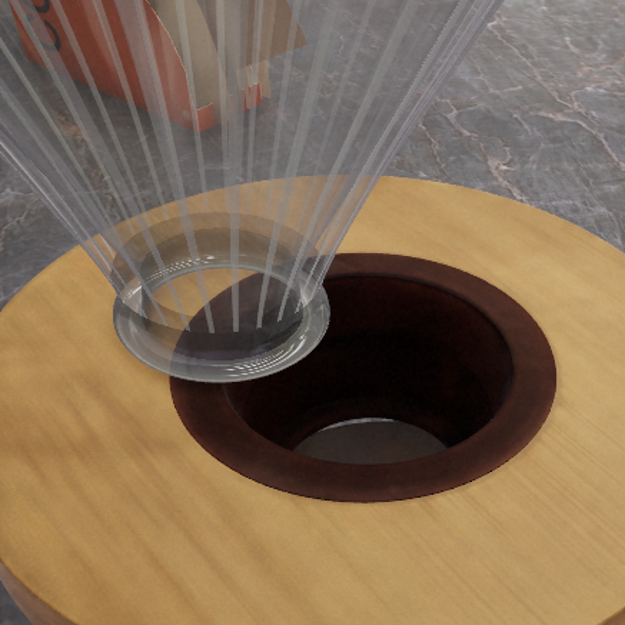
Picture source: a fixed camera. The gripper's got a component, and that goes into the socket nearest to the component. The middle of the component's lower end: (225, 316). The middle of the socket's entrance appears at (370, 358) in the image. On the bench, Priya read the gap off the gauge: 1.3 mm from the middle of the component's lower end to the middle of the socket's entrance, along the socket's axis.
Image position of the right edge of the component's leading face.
(329, 314)

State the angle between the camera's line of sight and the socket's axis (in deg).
50°

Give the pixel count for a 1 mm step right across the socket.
6.2

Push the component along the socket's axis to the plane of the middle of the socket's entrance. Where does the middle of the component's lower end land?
(226, 322)

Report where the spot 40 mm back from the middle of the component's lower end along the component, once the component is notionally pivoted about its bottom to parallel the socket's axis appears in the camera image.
(192, 83)

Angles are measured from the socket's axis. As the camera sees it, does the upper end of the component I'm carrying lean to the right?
Yes

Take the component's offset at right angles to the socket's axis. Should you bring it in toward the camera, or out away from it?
In toward the camera

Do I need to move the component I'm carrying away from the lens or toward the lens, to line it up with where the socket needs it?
I need to move it toward the lens.

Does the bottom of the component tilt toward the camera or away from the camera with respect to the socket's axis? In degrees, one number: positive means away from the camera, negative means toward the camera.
1
